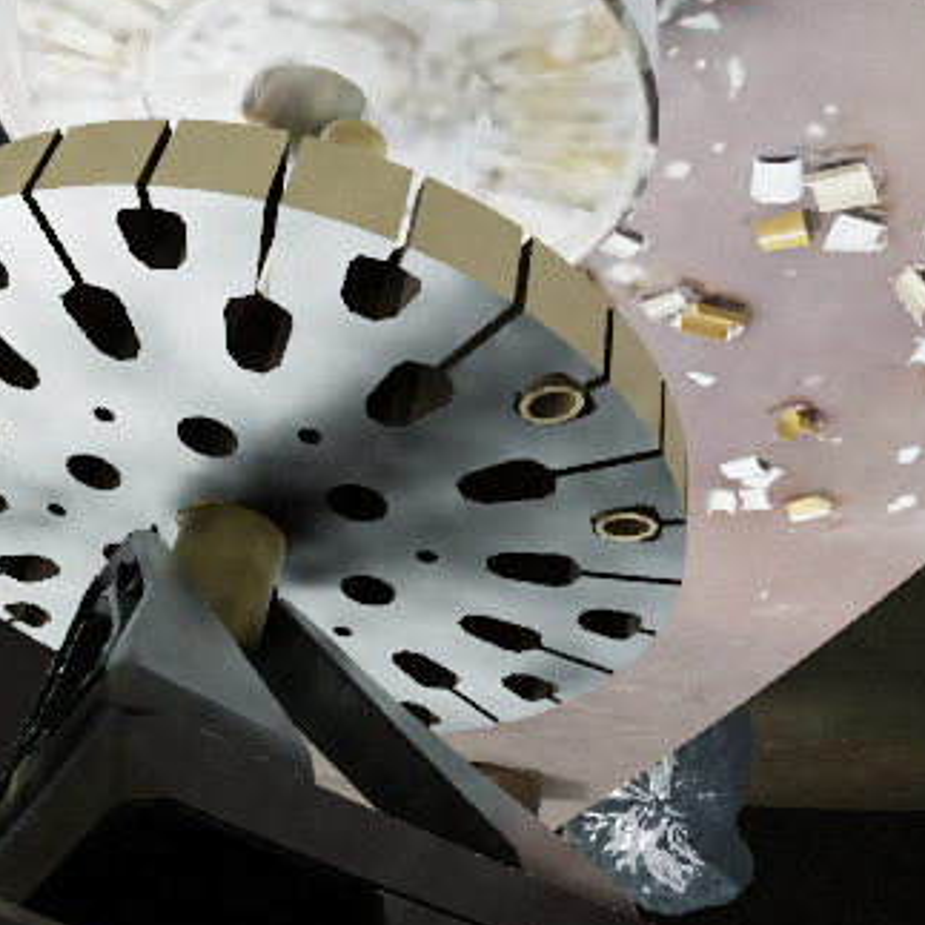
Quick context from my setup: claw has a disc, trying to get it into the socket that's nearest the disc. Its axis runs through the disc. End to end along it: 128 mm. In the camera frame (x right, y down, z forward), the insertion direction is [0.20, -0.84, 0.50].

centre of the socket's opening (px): (308, 113)
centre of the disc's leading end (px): (354, 145)
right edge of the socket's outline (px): (372, 128)
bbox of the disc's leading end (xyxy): [320, 117, 388, 172]
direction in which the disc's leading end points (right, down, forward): [0.24, -0.73, 0.64]
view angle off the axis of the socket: 48°
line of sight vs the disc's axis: 39°
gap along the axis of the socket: 3.6 mm
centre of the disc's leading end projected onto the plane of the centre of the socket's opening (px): (357, 131)
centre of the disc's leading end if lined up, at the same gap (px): (304, 127)
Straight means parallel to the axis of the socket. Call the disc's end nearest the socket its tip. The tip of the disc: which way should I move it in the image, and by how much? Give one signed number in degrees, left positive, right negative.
3°
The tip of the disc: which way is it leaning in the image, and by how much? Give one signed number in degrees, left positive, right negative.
-3°
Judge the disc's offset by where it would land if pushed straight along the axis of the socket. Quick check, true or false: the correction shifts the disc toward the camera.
True
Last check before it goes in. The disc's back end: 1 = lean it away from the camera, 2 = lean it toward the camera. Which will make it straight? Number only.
1
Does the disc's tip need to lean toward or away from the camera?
It needs to lean toward the camera.
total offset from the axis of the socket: 10.1 mm
